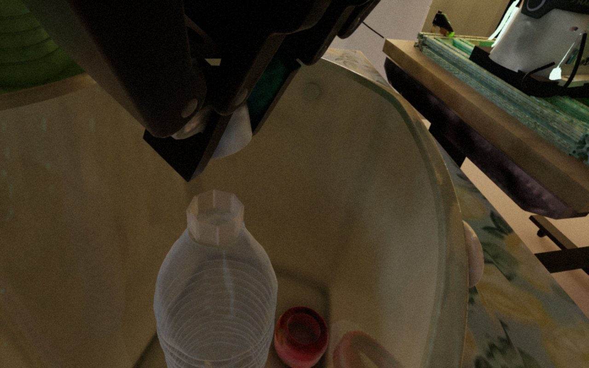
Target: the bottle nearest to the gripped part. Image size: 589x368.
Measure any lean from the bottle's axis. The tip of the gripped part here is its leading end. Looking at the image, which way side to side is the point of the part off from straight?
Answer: Right

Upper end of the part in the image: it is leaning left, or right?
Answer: left

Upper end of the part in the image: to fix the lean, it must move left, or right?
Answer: right

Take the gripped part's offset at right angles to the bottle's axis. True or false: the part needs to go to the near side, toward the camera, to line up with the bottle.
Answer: True

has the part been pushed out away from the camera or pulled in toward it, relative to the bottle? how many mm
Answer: pushed out away from the camera, 3 mm

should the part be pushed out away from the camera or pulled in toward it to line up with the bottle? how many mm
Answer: pulled in toward the camera, 3 mm

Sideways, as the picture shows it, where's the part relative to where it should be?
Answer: Too far left

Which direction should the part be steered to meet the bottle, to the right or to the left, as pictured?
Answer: It should be steered to the right.

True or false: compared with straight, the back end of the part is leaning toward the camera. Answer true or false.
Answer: false
